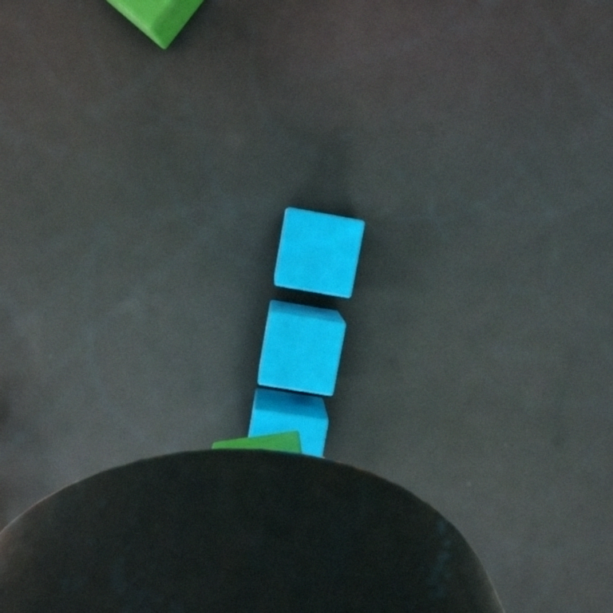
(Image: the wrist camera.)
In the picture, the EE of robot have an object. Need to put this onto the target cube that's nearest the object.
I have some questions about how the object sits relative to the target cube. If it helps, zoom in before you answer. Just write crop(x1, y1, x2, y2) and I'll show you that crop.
crop(170, 350, 380, 560)
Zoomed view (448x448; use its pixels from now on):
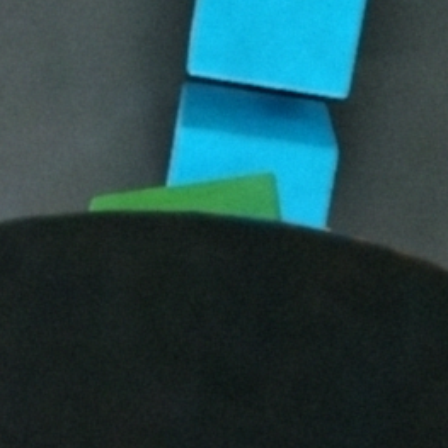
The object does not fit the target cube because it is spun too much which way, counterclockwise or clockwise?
counterclockwise
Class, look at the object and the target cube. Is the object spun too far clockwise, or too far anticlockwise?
anticlockwise
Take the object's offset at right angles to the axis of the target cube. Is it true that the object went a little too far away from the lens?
No
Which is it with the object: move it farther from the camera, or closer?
Move it farther from the camera, 2.6 mm.
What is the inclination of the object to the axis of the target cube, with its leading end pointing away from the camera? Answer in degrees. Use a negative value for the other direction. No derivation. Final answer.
1.0
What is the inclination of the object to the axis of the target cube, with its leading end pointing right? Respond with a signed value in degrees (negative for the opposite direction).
-0.1
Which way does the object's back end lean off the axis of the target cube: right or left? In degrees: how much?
Right, 0.1 degrees
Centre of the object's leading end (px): (196,269)
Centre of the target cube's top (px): (246,213)
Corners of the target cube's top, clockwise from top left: (179,124), (340,148), (312,299), (153,277)
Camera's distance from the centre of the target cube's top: 25.2 cm
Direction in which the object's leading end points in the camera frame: [-0.05, -0.13, 0.99]
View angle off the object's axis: 23.0 degrees
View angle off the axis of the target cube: 21.7 degrees
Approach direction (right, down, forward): [-0.05, -0.15, 0.99]
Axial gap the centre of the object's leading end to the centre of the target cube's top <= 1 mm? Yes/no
No
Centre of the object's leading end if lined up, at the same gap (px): (249,283)
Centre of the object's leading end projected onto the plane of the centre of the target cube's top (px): (199,200)
